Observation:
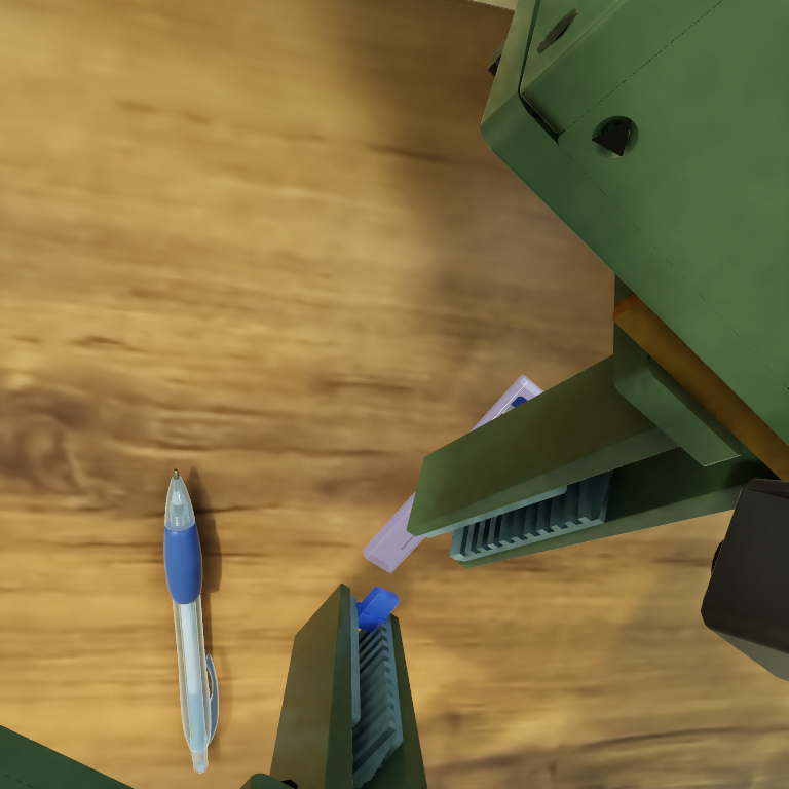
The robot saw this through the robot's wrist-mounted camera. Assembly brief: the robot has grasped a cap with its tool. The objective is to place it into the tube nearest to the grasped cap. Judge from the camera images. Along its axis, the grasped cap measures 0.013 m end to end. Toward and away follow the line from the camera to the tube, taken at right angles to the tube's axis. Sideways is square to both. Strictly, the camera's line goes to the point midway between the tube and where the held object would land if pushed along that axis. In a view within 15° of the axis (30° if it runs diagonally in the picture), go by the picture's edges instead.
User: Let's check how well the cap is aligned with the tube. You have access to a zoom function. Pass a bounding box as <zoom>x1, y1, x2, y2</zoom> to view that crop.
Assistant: <zoom>330, 530, 440, 640</zoom>
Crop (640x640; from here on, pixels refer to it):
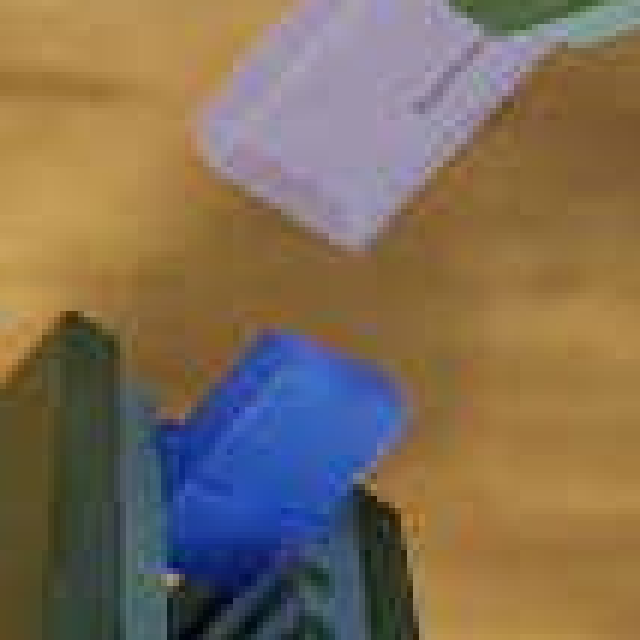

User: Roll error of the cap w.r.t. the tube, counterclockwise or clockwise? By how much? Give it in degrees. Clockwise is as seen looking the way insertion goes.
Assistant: Clockwise, 13 deg

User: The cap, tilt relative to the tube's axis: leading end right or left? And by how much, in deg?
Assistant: Left, 3 deg

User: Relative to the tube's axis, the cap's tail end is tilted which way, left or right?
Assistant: Right

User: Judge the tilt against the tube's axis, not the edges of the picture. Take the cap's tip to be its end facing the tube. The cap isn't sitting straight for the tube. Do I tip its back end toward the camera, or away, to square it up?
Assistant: Away

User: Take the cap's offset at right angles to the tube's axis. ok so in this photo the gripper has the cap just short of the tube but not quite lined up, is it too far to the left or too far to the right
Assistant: too far to the right

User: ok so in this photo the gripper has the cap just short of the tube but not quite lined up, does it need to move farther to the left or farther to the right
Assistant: farther to the left

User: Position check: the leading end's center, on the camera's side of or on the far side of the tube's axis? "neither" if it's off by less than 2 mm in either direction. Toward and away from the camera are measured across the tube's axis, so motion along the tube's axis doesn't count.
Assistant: Camera's side

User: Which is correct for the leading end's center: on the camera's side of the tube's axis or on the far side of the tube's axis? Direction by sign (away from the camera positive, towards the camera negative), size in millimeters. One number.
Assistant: -3.0

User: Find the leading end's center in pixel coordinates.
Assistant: [340, 367]

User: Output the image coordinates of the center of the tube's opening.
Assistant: [275, 181]

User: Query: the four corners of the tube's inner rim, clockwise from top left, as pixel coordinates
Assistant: [199, 118], [338, 198], [350, 245], [209, 164]

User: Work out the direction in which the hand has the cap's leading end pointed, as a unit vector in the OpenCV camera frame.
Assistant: [0.62, -0.77, -0.11]

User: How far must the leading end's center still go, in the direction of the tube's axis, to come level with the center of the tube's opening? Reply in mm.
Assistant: 3.3 mm

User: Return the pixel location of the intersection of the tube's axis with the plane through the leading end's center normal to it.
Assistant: [235, 225]

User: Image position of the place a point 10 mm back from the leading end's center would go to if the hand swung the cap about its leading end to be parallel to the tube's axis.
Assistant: [215, 500]

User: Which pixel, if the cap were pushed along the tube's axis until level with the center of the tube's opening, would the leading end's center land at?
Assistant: [381, 323]

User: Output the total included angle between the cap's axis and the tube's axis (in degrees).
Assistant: 6 deg
